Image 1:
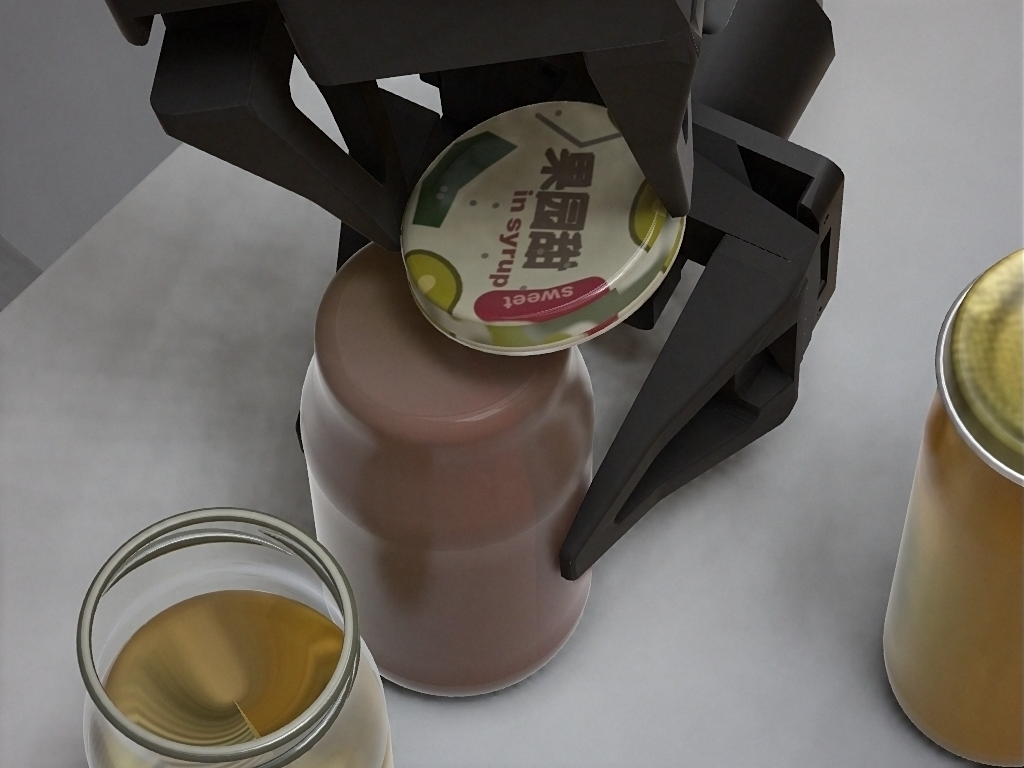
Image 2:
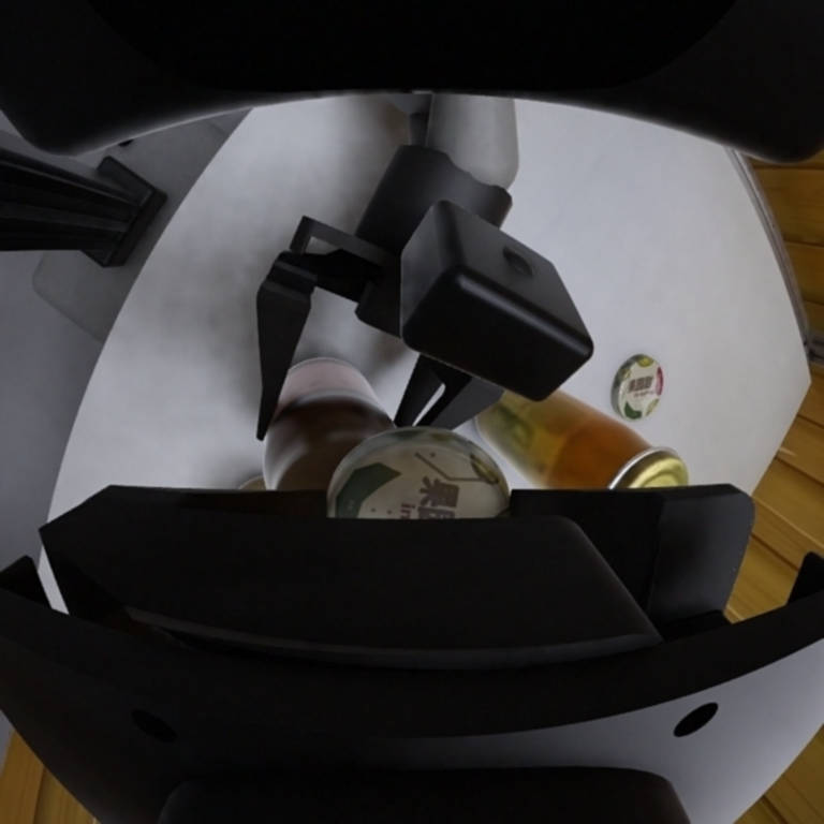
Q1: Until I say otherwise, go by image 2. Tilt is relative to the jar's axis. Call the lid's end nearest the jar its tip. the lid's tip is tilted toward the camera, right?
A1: no
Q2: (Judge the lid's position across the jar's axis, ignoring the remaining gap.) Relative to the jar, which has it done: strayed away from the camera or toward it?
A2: toward
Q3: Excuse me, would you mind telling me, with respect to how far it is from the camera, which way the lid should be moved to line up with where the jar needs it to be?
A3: Farther from the camera
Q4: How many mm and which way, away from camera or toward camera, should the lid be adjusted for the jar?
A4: 3.9 mm away from the camera.
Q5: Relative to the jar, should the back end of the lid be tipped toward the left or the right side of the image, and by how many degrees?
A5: Toward the right side, 15 degrees
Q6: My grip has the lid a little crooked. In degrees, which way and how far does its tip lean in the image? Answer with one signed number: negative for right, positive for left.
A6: -15°
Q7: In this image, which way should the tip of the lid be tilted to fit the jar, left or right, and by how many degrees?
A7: Left, 15 degrees
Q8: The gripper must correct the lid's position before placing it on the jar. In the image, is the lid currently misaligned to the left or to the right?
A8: To the right
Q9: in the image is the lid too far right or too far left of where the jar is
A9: too far right
